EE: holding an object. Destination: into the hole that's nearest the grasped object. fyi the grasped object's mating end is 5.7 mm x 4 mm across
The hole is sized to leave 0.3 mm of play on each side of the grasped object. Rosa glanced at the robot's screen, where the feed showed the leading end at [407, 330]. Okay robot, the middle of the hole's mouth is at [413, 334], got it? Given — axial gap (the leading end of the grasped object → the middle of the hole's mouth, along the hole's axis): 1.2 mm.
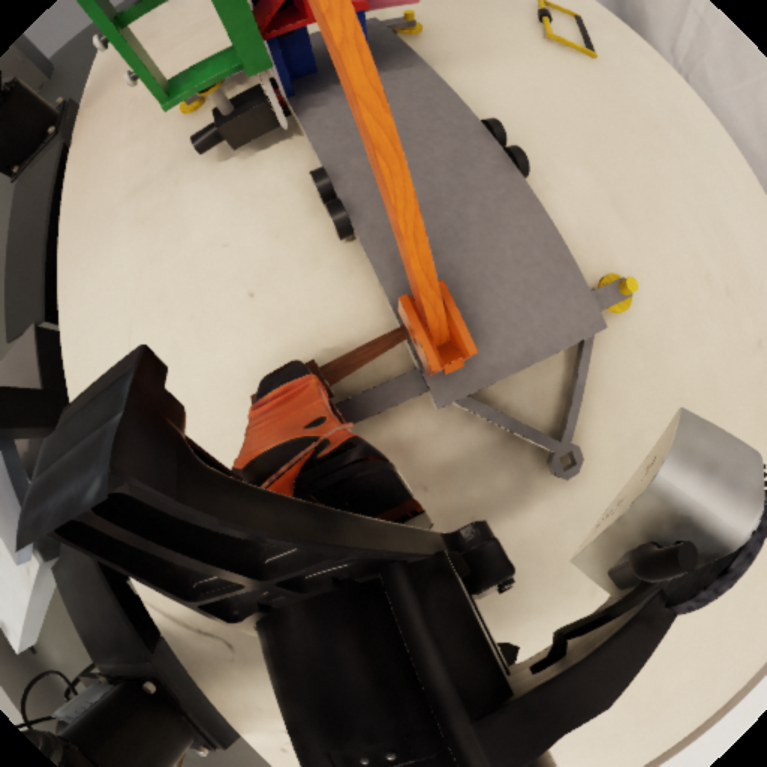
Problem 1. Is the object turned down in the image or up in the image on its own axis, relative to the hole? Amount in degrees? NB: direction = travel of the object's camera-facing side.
Can't tell exactly from this view: somewhere between 36° up and 17° down. I'd look again from closer, or from another side.
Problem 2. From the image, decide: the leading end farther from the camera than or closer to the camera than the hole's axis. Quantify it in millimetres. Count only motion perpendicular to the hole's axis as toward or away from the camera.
Can't tell exactly from this view: somewhere between 12.0 mm closer and 10.0 mm farther. I'd look again from closer, or from another side.
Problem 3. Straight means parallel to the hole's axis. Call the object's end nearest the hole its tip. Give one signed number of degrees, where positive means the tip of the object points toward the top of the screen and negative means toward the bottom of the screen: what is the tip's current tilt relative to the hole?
5
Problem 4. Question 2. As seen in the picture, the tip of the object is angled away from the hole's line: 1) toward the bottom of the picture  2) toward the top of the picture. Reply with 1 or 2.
2
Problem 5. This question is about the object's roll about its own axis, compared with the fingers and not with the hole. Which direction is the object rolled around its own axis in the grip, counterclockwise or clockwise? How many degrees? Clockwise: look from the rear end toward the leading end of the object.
Can't tell exactly from this view: probably between 32° clockwise and 20° counterclockwise. A closer look or another angle would help.
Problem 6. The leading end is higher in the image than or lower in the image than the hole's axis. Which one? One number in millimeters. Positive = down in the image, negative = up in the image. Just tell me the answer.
-2.6
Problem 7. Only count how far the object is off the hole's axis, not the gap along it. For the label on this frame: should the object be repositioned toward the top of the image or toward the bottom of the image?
Bottom
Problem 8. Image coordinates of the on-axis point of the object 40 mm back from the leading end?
[324, 377]
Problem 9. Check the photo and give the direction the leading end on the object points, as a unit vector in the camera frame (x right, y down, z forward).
[0.87, -0.49, 0.06]
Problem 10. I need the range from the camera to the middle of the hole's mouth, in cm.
14.4 cm
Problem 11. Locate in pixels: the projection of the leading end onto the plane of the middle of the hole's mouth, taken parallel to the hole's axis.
[409, 329]
